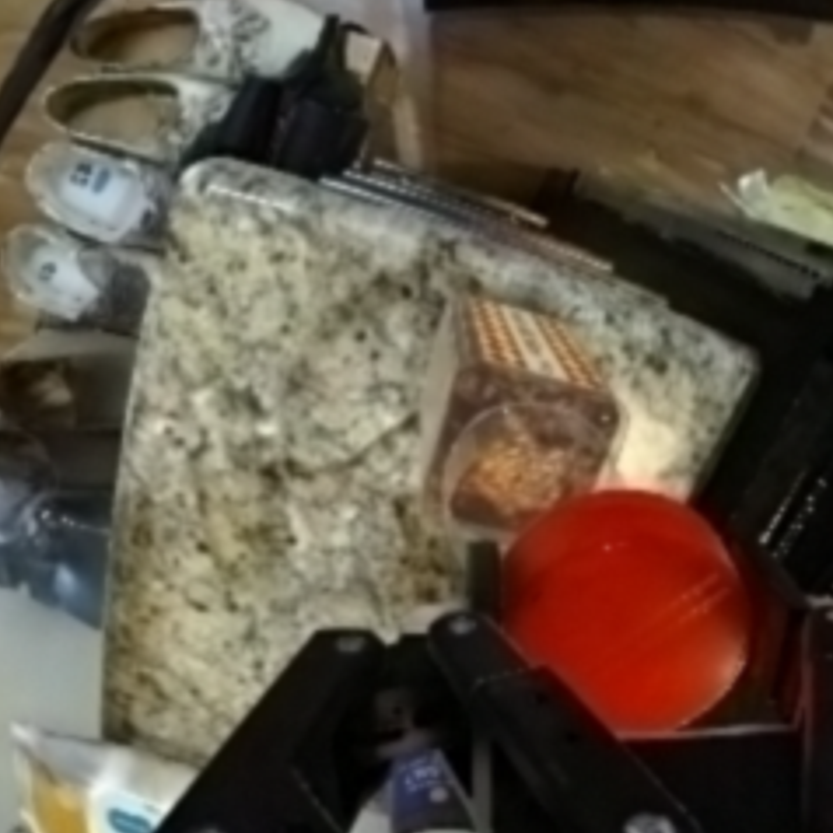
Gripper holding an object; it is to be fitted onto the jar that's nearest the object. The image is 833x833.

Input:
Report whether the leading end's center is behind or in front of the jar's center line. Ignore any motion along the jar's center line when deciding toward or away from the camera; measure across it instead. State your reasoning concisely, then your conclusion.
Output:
Leading end at (613, 598), jar at (539, 519)
Gap along the axis ≈ 36.9 mm
Pushed straight on, it lands at (582, 520)
Its miss has a component of 15.3 px away from the viewer
Scale that way ≈ 3.09 px/mm
Offset = 15.3 / 3.09 = 5.0 mm
Answer: behind

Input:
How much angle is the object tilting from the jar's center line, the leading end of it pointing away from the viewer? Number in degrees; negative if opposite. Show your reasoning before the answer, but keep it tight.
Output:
If it were straight, the object would be seen about 39° from end-on
It's seen about 34° from end-on
Its back end leans 39 - 34 = 5° toward the viewer, so its leading end points away from the viewer
Answer: 5

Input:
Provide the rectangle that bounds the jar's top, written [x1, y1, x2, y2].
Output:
[446, 434, 629, 594]

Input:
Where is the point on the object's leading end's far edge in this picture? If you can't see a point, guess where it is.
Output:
(640, 685)

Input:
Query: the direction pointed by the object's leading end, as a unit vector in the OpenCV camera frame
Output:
[-0.04, -0.45, 0.89]

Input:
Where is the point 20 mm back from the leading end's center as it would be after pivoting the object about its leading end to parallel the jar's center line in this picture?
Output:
(634, 652)

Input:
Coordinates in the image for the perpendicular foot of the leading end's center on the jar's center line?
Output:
(562, 598)
